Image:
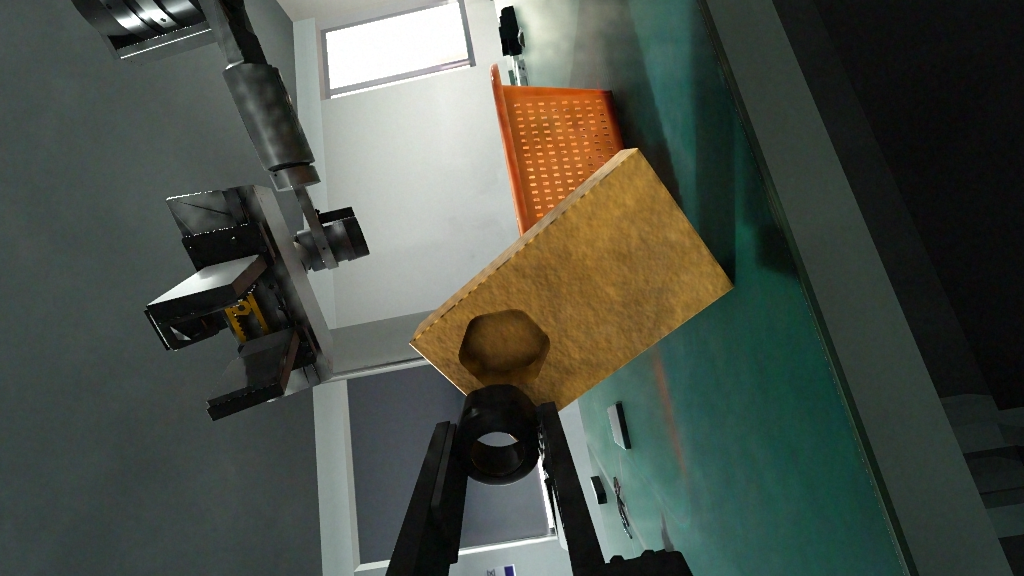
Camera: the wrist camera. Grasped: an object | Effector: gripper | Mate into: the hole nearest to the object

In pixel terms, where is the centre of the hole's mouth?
[504, 350]
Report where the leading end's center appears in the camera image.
[498, 417]
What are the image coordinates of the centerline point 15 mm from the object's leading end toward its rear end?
[498, 437]
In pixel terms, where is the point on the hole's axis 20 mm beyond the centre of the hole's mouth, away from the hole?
[504, 373]
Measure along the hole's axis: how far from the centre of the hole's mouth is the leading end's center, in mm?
10.6 mm
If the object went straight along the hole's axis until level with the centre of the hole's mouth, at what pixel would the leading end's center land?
[499, 403]
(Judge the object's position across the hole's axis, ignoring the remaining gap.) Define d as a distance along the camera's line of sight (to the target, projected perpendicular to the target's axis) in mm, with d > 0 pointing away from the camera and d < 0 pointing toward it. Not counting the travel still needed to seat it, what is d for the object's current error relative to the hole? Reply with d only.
31.7
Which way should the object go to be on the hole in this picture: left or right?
right
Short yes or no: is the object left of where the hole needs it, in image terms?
Yes
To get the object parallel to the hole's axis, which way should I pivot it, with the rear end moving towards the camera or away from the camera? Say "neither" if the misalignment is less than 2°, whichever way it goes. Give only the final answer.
Away
